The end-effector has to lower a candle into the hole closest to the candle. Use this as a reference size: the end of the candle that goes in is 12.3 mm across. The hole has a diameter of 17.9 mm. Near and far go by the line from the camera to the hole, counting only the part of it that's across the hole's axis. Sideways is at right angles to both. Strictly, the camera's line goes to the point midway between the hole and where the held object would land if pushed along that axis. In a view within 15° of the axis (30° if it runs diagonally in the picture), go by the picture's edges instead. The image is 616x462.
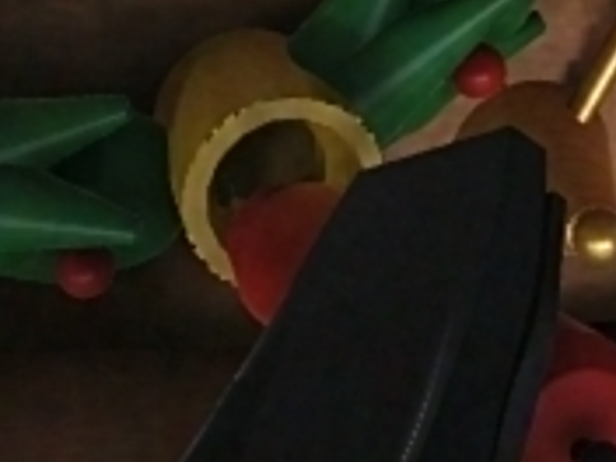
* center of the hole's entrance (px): (287, 196)
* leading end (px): (275, 236)
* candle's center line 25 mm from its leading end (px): (356, 293)
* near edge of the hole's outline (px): (253, 128)
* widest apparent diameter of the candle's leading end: 111 px
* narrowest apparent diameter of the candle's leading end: 99 px
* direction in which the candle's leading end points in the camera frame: [-0.39, 0.00, 0.92]
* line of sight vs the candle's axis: 23°
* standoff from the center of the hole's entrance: 3.7 mm
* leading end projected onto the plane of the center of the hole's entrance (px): (268, 223)
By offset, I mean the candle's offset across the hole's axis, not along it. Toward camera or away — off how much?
1.8 mm away from the camera.
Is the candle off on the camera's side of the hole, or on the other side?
the other side
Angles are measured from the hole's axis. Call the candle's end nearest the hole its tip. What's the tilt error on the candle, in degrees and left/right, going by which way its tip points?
11° left
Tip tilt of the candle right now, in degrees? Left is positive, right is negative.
+11°
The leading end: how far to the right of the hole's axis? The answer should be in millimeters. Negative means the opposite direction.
-3.2
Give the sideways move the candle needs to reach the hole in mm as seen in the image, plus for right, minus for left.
+3.2 mm
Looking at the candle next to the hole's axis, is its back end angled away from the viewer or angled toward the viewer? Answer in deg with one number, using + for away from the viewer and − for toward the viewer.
-5
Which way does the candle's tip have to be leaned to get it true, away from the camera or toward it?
Toward
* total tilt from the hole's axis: 12°
